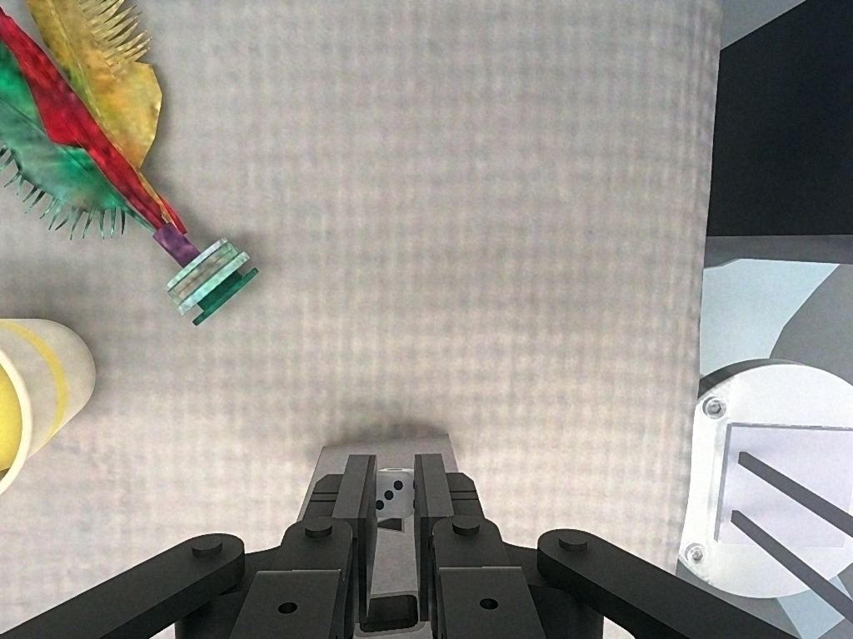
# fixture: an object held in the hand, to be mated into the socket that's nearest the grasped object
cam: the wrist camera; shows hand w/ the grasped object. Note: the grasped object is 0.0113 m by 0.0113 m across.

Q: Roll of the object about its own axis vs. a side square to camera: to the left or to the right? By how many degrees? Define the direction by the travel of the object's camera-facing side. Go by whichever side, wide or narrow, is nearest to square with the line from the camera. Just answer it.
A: 14° left
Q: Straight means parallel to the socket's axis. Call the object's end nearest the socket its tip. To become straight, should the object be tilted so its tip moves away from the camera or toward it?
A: It should be tilted so its tip moves away from the camera.
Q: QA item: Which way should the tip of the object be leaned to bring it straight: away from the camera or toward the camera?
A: The tip should be leaned 16° away from the camera.
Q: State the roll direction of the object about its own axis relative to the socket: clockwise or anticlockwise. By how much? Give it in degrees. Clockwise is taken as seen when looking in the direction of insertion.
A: 13° clockwise
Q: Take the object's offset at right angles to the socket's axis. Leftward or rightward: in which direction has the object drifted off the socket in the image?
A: Rightward
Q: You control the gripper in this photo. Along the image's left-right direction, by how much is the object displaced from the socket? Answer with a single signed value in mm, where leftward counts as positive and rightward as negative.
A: -3.8 mm
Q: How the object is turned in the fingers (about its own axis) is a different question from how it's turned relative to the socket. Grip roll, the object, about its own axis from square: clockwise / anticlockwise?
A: Clockwise
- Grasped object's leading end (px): (394, 515)
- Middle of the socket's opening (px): (389, 612)
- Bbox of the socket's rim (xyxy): [358, 593, 418, 633]
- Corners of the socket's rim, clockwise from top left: (362, 599), (416, 593), (418, 626), (358, 633)
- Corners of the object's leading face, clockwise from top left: (367, 518), (379, 512), (420, 513), (410, 519)
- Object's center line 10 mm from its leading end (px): (394, 474)
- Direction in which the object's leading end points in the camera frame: [0.01, 0.99, -0.16]
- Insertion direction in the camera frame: [0.09, 0.99, 0.13]
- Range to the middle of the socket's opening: 17.7 cm
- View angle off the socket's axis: 58°
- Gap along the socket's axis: 25.7 mm
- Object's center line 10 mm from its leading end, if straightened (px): (390, 477)
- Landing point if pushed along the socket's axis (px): (404, 611)
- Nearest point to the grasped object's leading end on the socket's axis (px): (379, 517)
